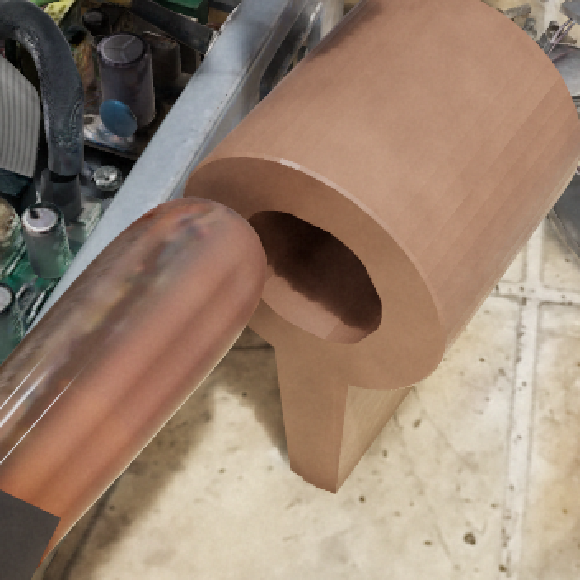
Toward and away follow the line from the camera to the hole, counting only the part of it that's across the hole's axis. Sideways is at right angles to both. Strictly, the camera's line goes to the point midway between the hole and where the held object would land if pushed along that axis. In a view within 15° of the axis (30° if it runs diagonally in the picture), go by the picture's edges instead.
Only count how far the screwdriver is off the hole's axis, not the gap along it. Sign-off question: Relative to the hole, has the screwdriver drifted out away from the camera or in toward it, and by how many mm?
In toward the camera, 6 mm
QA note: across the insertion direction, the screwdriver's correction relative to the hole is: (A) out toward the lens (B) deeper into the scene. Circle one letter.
B
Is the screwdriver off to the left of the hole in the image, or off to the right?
It's off to the left.
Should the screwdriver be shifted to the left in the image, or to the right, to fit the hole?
It should be shifted to the right.
